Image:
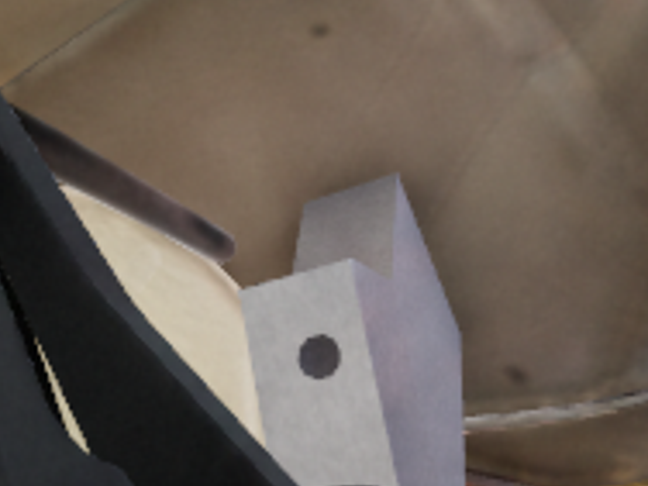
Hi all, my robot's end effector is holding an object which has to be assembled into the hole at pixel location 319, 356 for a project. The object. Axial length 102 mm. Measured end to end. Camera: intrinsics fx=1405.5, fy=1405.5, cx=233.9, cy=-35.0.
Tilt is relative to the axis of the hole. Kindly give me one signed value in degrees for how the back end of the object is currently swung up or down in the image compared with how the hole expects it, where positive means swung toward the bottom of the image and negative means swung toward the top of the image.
-2°

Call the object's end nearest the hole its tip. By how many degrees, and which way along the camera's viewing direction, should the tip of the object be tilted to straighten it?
6° away from the camera

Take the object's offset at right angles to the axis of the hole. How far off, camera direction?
14 mm too far from the camera.

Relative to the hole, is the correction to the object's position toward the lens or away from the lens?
Toward the lens

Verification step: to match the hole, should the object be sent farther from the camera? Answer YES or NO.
NO

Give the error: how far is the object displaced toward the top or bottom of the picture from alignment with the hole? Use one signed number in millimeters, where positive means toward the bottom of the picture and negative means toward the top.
-9 mm

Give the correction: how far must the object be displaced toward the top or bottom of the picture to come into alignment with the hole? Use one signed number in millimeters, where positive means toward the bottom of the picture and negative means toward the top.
+9 mm

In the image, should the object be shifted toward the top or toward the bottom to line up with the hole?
Toward the bottom
